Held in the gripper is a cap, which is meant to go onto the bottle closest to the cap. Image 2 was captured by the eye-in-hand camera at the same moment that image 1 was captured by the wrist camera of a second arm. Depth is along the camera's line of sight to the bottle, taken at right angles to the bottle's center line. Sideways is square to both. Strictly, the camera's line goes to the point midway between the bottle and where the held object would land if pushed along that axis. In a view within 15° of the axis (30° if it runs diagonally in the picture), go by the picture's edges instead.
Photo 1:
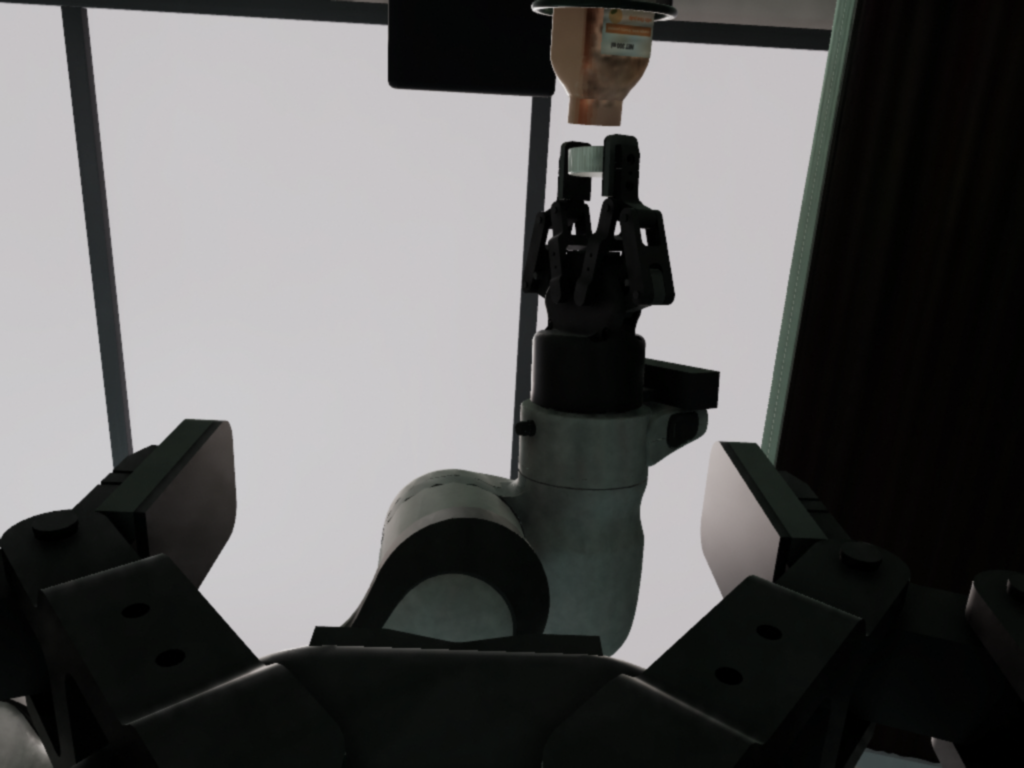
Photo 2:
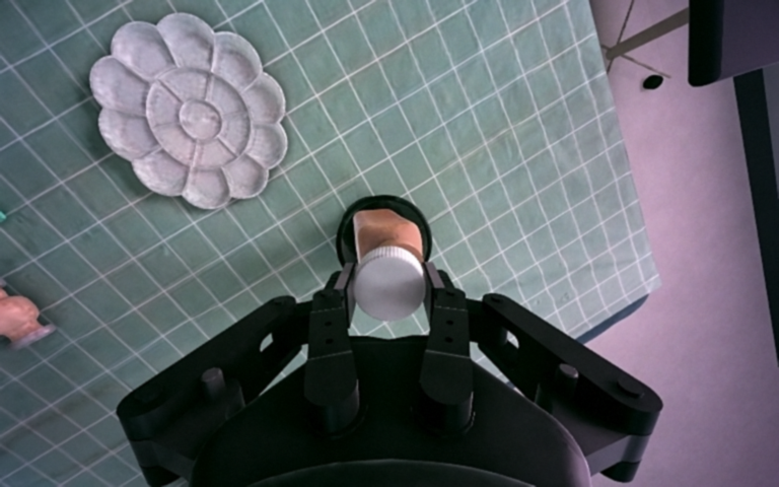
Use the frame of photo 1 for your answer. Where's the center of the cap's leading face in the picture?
(600,149)
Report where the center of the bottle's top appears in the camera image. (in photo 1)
(593,124)
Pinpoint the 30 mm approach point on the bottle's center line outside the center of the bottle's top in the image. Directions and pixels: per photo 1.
(589,172)
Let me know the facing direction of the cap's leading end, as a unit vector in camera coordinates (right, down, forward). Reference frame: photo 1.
[0.02, -0.99, -0.16]
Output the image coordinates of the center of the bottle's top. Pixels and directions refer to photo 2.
(399,268)
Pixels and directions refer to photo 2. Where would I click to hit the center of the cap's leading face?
(389,278)
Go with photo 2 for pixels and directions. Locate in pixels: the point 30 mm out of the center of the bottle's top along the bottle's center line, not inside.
(410,285)
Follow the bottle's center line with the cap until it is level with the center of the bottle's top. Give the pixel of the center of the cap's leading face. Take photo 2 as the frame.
(385,270)
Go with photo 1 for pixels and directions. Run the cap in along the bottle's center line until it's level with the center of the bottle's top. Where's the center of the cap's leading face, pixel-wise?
(602,125)
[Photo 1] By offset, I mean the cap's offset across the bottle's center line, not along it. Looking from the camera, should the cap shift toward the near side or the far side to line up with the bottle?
Far side
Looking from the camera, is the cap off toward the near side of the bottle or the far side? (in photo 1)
Near side
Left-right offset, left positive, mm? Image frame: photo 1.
-6 mm
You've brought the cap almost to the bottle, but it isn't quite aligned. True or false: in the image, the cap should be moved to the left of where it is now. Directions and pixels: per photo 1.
True
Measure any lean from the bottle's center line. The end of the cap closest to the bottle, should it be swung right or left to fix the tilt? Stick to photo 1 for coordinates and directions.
It should be swung right.
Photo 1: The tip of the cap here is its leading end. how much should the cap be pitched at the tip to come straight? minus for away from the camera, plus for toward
+9.9°
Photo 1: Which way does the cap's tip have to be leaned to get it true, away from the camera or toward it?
Toward
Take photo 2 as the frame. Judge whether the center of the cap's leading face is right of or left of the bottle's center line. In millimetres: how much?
Left, 9 mm
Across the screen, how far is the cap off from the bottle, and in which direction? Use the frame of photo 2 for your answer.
9 mm to the left
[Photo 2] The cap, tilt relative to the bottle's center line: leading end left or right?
Right
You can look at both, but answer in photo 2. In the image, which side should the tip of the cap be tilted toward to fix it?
Left
